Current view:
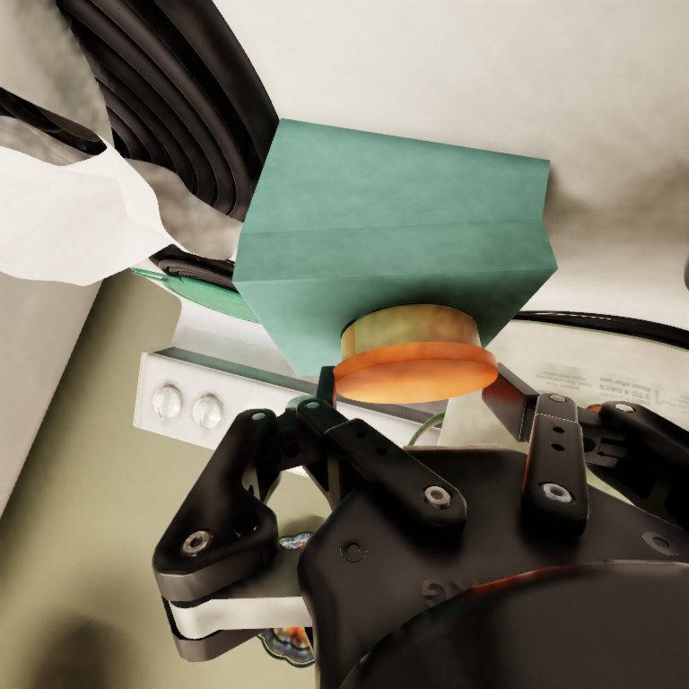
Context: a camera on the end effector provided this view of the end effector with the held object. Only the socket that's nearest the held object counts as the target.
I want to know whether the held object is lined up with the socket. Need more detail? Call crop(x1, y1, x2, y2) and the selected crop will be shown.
crop(260, 160, 550, 450)
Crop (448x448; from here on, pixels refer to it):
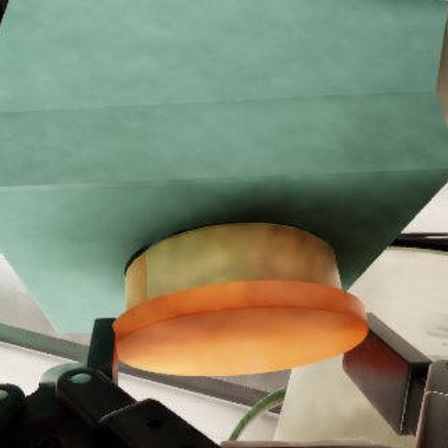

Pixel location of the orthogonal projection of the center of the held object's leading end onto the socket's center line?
(226, 275)

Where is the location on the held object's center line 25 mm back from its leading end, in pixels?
(233, 342)

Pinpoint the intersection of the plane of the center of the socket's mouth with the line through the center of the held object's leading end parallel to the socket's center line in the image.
(225, 268)

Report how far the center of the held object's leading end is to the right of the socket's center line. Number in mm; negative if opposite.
0.0

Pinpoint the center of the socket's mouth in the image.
(226, 273)

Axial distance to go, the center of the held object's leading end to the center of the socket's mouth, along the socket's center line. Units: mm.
1.0 mm

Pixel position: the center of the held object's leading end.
(226, 271)

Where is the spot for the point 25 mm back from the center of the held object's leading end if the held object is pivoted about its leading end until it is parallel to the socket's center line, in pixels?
(232, 342)

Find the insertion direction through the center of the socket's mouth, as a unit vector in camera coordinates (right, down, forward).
[0.00, -0.92, 0.39]

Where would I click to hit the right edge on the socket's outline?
(335, 263)

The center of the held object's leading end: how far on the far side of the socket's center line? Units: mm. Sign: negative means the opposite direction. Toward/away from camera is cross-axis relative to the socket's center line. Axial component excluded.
-3.7

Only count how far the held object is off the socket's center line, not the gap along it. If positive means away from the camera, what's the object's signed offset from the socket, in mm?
-3.7 mm

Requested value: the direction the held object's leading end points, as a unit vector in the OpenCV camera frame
[-0.02, -0.92, 0.39]

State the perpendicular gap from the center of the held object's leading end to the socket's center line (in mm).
3.7 mm
